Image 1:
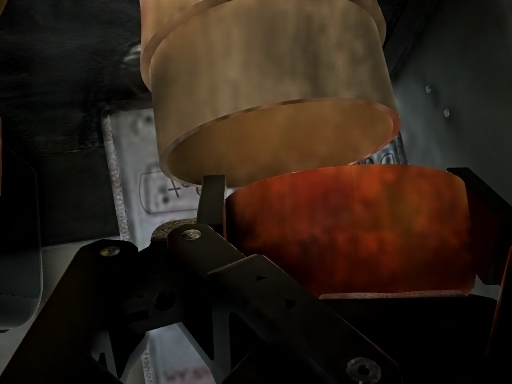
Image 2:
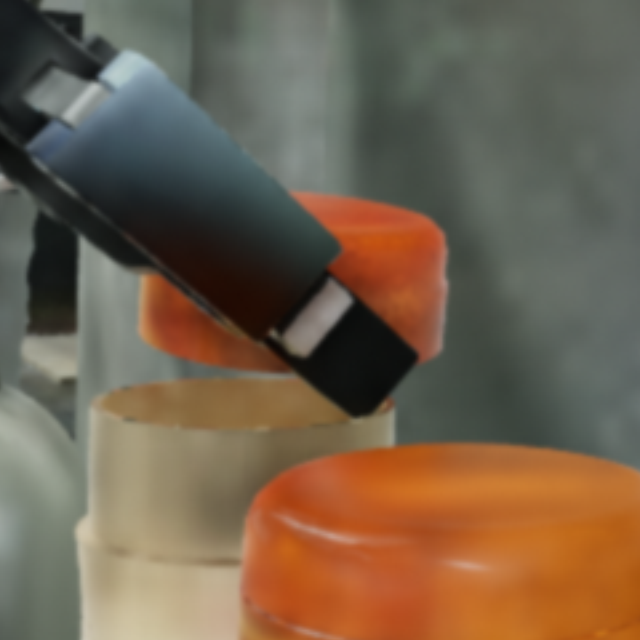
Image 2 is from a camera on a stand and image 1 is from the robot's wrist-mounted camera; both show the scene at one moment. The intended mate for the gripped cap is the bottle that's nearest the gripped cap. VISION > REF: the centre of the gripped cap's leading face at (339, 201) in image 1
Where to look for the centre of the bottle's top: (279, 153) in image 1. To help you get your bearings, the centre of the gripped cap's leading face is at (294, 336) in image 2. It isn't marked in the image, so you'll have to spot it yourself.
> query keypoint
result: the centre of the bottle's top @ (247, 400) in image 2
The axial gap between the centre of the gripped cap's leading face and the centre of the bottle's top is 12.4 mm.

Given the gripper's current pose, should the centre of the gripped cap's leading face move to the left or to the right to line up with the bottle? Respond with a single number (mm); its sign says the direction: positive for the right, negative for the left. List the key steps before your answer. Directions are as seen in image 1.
Leading end at (339, 201), bottle at (279, 153)
Gap along the axis ≈ 12.4 mm
Pushed straight on, it lands at (331, 165)
Its miss has a component of 49.3 px to the right
Scale that way ≈ 3.24 px/mm
Offset = 49.3 / 3.24 = 15.2 mm
Final answer: -15.2
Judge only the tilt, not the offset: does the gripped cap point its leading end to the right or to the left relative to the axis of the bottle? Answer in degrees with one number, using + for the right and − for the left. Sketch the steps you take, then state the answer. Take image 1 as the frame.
Leading end at (339, 201)
20 mm back along its center line: (344, 263)
If it were straight, that would be at (351, 262)
The difference has a component of 7.4 px to the left
At about 3.23 px/mm, that's 7.4 / 3.23 = 2.3 mm
Its back end leans asin(2.3 / 20) = 7° that way, so its leading end points to the right
Final answer: 7
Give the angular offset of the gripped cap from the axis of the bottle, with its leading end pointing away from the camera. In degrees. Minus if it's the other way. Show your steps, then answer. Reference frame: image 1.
If it were straight, the gripped cap would be seen about 78° from end-on
It's seen about 76° from end-on
Its back end leans 78 - 76 = 2° nearer to the camera, so its leading end points further from the camera
Final answer: 2
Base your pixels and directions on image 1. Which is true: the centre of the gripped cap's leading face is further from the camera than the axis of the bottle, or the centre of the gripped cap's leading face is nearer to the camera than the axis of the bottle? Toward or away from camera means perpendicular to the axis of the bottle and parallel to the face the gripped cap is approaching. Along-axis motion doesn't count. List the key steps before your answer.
Image 1: leading end at (339, 201), bottle at (279, 153)
Image 2: leading end at (294, 336), bottle at (247, 400)
Let g be the gap along the axis, d the offset away from image 1's camera, and s the offset to the right in image 1
s ≈ 15.2 mm
In image 1 it looks 18.6 mm out along the axis: 0.94 g + 0.33 d - 0.02 s = 18.6
In image 2 it looks 10.9 mm across the axis (right is positive): 0.86 d - 0.51 s = 10.9
Solving: g = 12.5 mm, d = 21.7 mm
Final answer: Further
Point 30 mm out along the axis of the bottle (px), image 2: (251, 277)
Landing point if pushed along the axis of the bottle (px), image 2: (292, 383)
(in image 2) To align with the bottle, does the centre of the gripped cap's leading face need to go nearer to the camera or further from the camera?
Nearer
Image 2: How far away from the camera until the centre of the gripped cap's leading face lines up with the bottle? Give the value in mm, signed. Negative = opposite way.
-24.4
